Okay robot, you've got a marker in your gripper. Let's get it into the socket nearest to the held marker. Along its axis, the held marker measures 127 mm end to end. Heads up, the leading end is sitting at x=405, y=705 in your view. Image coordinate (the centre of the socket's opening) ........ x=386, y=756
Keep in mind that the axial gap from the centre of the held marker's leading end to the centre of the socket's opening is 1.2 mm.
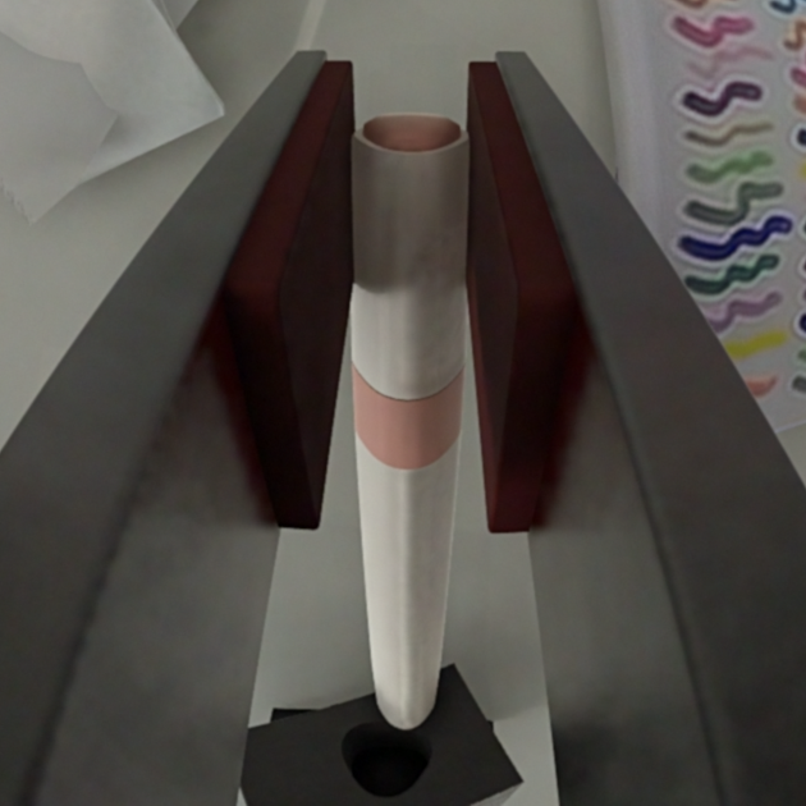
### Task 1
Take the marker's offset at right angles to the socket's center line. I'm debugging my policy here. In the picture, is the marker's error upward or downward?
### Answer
Upward
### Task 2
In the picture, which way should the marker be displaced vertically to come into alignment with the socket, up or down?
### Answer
Down
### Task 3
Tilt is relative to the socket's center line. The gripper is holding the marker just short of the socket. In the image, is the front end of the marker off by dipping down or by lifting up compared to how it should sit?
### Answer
down
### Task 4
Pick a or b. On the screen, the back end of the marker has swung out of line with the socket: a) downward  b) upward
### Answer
b
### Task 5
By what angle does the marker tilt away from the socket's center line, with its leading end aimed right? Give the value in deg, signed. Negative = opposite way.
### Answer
0
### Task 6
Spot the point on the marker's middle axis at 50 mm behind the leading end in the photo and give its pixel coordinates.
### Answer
x=406, y=583
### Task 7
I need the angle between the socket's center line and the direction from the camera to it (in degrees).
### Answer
12°
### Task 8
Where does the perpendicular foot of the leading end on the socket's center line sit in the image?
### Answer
x=386, y=754
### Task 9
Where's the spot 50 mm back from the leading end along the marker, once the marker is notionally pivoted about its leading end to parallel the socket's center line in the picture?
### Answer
x=403, y=623
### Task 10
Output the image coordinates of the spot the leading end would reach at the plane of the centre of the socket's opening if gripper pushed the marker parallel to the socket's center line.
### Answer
x=405, y=706
